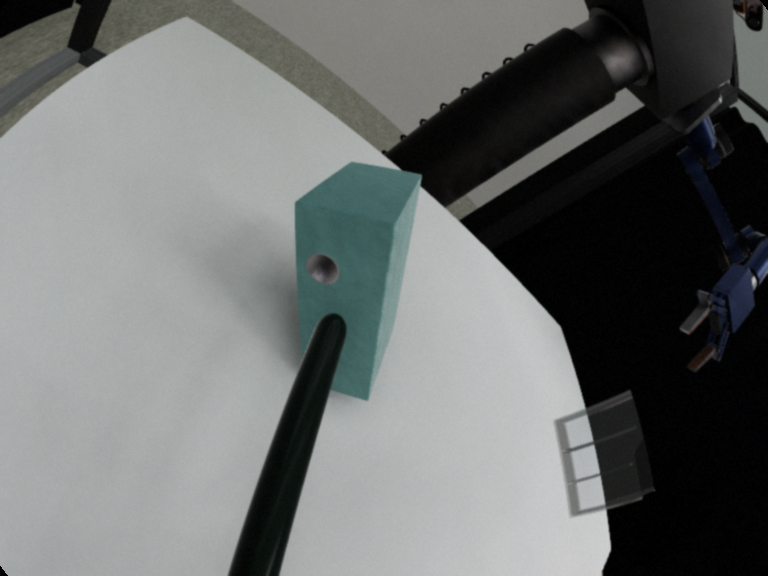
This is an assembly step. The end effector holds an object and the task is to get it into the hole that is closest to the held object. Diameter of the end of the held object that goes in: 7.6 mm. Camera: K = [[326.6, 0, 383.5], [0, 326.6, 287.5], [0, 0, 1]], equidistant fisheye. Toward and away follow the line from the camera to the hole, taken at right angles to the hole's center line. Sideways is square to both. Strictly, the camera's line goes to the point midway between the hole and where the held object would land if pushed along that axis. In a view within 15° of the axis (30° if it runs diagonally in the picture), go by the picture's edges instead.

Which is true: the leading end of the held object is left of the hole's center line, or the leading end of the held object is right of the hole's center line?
right

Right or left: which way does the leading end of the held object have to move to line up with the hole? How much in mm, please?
left, 10 mm

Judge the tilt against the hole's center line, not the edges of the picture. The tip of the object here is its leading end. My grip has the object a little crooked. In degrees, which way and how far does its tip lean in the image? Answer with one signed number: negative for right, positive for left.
7°

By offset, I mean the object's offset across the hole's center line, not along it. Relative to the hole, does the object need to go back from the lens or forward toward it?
Forward toward the lens, 1 mm.

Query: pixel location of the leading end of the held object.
[336, 316]

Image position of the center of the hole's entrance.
[322, 269]

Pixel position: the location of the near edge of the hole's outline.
[329, 257]

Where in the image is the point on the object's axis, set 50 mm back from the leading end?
[268, 523]

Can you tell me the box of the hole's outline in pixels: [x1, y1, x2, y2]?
[307, 254, 337, 282]

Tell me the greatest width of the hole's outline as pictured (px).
33 px

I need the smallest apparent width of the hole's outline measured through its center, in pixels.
25 px

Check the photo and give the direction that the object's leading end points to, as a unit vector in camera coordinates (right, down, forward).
[0.13, -0.60, 0.79]

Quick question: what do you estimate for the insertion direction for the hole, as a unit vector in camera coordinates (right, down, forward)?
[0.24, -0.56, 0.79]

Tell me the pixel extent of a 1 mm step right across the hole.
3.7

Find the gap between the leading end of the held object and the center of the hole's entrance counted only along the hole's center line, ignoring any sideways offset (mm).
11 mm

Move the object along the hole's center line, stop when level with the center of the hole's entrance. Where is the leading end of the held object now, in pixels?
[350, 290]
